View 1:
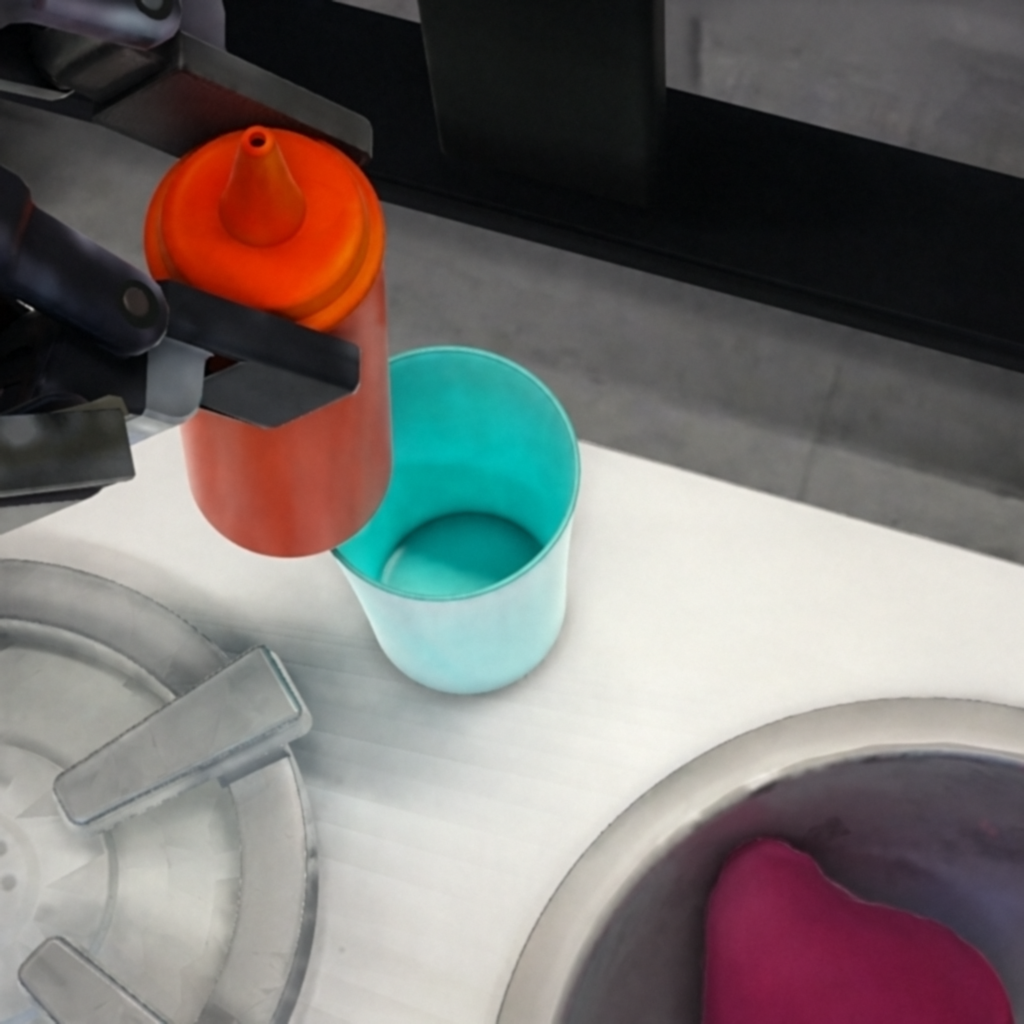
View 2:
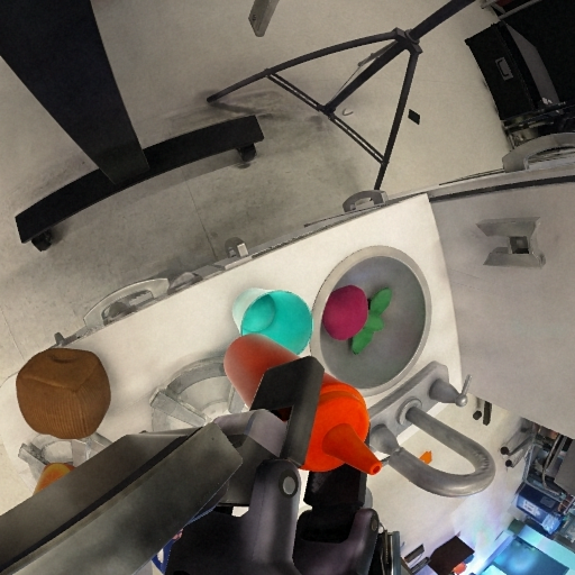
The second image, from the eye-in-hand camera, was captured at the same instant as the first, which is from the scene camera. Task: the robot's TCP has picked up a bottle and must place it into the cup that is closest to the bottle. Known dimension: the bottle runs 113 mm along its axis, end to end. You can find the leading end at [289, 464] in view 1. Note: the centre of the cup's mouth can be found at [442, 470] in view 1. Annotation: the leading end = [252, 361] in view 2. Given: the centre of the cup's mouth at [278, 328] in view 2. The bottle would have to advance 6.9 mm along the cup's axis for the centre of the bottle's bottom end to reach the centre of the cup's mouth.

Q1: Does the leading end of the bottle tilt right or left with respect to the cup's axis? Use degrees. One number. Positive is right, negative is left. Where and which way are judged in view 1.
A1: -5
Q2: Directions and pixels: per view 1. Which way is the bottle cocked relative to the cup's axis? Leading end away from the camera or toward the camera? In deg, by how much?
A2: 2° away
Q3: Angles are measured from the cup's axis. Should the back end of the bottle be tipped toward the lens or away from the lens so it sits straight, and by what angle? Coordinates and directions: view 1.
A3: Away from the lens, 2°
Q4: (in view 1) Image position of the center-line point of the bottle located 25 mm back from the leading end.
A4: [284, 405]
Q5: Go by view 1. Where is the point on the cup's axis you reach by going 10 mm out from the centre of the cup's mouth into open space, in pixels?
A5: [437, 448]
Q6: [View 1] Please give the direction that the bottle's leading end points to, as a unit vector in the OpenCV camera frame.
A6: [-0.04, 0.37, 0.93]
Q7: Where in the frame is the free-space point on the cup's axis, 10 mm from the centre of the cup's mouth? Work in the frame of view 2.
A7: [283, 332]
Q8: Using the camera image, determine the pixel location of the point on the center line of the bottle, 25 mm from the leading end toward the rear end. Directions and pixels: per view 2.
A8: [266, 374]
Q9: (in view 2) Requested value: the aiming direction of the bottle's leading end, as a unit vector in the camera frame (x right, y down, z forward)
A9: [-0.40, -0.04, 0.91]
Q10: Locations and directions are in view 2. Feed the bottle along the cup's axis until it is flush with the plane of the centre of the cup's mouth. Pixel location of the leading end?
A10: [249, 357]
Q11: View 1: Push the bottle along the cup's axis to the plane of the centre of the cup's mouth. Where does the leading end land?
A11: [294, 479]
